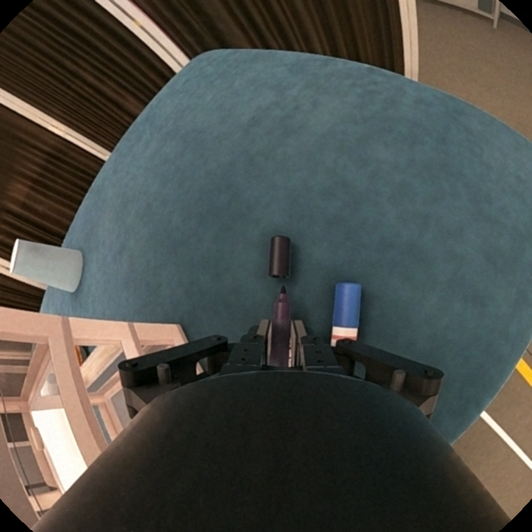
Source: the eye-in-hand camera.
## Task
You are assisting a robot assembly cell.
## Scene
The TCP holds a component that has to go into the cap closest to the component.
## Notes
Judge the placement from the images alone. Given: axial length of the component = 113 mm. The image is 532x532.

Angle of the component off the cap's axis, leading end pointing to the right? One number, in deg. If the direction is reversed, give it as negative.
-0.2

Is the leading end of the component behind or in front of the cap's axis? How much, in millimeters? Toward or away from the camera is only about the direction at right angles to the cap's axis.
Unclear from this view: somewhere between 13.0 mm in front and 8.0 mm behind. I'd look again from closer, or from another side.
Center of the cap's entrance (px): [278, 276]
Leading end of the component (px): [283, 285]
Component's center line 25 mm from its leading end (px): [281, 318]
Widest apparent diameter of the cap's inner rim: 16 px
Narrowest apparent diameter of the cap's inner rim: 2 px
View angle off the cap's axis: 80.9°
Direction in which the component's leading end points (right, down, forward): [0.06, -0.96, 0.27]
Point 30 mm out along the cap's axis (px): [276, 314]
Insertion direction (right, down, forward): [0.06, -0.98, 0.20]
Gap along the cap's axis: 8.4 mm
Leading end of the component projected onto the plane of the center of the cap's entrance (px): [283, 274]
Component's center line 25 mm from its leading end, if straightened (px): [281, 318]
